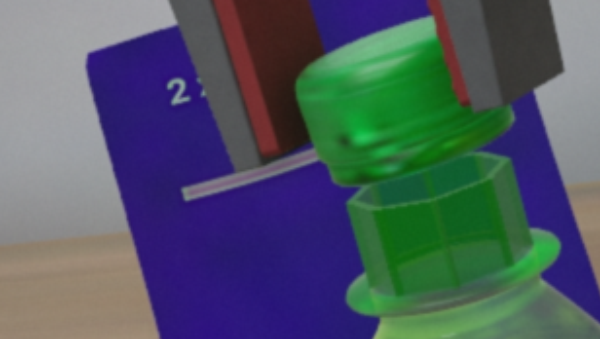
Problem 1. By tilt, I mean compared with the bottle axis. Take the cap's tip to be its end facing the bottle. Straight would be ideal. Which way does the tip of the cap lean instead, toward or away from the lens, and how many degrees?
Toward the lens, 2°
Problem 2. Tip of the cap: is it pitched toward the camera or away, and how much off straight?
Toward, 2°
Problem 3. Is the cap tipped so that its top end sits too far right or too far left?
left
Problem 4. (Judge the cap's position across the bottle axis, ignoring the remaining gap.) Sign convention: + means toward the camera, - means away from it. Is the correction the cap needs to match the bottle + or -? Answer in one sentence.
The correction is +.
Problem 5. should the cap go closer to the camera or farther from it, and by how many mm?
closer to the camera, 3.5 mm
